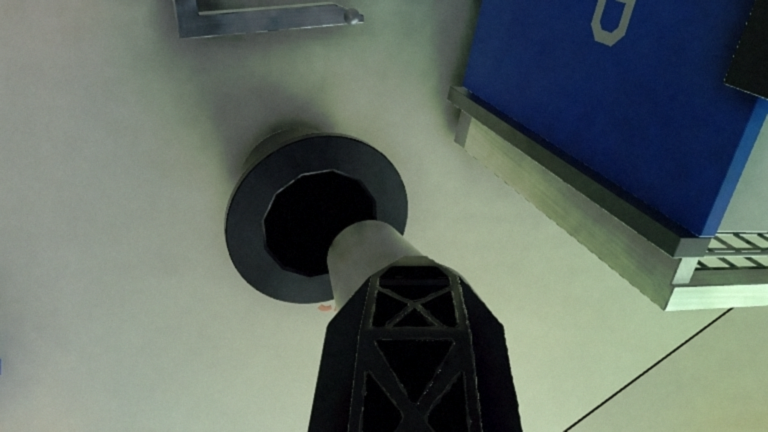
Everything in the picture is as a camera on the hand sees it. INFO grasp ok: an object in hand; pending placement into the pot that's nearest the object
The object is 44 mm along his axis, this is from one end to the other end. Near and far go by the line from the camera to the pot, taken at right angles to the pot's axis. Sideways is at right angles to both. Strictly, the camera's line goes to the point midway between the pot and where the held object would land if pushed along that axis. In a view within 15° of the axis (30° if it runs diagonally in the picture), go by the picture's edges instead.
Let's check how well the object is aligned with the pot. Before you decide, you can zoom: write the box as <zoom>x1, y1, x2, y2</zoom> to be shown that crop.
<zoom>250, 100, 500, 350</zoom>
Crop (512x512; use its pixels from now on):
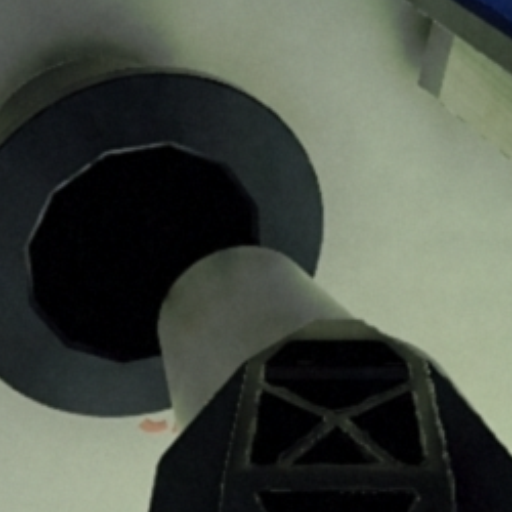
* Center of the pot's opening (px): (145, 256)
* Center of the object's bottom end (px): (235, 316)
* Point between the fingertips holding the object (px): (313, 474)
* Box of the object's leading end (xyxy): [156, 243, 312, 385]
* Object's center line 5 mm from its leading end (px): (247, 336)
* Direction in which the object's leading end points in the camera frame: [-0.30, -0.44, 0.84]
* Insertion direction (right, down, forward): [-0.34, -0.44, 0.83]
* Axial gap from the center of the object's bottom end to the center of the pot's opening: 12.5 mm
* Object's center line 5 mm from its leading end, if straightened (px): (248, 336)
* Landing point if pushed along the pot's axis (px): (205, 270)

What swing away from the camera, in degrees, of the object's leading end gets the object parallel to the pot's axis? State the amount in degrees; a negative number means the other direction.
-1.1

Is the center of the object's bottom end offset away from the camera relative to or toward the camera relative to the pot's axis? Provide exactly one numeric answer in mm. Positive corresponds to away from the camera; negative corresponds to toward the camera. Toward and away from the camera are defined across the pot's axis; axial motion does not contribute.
6.8

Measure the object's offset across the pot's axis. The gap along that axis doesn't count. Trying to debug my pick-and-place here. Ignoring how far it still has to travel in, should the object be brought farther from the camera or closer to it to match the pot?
Closer

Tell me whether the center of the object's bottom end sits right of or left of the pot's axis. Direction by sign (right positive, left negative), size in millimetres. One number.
5.7

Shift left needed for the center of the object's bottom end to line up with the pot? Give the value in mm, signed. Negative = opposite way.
5.7

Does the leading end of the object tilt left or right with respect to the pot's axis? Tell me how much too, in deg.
Right, 2.0°
